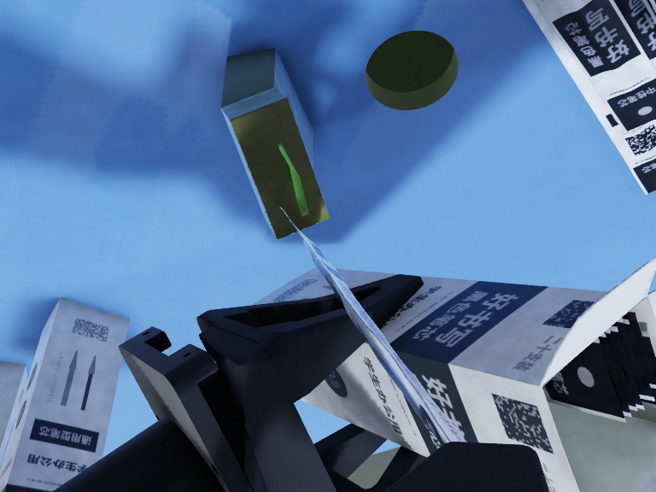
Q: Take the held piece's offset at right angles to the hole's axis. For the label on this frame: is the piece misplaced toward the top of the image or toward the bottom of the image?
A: Bottom
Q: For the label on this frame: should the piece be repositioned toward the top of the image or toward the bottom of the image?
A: Top
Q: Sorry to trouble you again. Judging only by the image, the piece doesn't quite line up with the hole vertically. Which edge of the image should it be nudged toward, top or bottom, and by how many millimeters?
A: Top, 19 mm
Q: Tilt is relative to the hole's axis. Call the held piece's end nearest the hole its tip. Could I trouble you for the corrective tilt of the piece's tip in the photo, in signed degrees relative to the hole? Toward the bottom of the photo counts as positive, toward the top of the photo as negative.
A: -3°
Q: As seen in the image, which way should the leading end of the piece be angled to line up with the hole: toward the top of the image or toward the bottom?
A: top
